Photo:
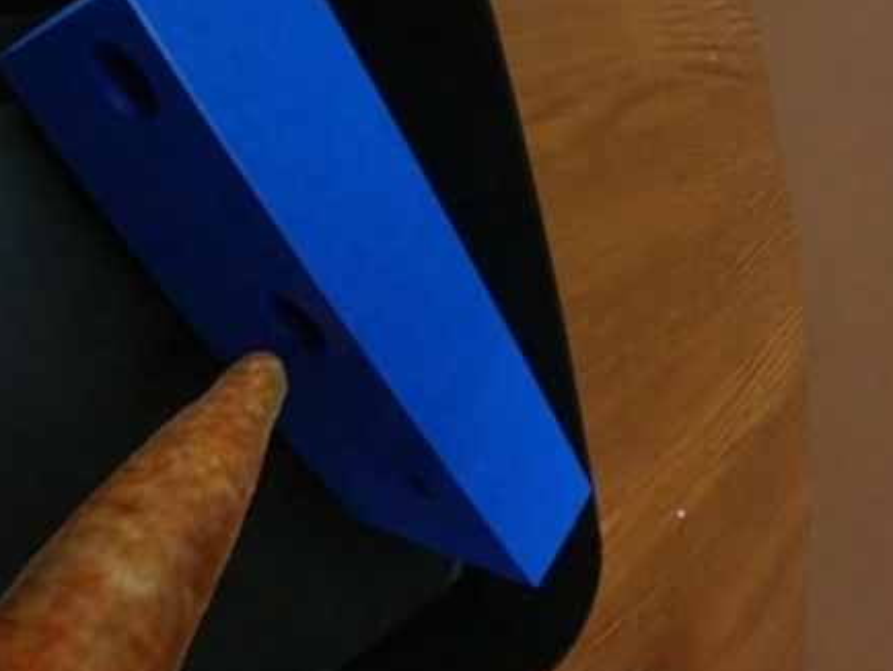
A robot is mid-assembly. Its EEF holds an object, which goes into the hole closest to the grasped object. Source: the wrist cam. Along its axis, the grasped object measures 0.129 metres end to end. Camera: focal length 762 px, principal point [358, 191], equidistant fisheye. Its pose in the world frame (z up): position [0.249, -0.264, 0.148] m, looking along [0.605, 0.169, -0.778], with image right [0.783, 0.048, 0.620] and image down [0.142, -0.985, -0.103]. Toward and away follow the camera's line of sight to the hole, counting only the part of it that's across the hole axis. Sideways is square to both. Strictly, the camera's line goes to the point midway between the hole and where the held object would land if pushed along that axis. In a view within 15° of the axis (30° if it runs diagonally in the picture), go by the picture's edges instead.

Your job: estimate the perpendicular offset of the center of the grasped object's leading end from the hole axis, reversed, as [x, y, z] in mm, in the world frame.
[-3.1, 2.9, 5.6]
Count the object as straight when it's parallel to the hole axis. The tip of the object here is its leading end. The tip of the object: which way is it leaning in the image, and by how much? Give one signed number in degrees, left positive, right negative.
6°
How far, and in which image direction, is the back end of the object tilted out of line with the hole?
6° to the right
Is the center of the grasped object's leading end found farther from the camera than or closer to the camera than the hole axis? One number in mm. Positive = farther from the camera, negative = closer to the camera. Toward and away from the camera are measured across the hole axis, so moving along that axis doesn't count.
6.9
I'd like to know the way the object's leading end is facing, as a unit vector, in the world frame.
[0.68, 0.58, -0.44]
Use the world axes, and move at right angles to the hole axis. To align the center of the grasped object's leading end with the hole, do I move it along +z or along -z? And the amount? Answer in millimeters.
+z, 5.6 mm
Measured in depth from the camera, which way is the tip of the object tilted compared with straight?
Away from the camera
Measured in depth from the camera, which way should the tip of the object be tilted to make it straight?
Toward the camera
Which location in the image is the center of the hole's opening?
[291, 323]
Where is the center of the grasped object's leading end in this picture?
[271, 359]
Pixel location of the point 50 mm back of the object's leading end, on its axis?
[113, 611]
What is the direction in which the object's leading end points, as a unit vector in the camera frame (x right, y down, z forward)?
[0.29, -0.43, 0.86]
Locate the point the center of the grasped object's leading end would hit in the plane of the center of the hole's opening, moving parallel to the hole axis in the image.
[287, 340]
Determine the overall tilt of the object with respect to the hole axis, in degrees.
27 degrees
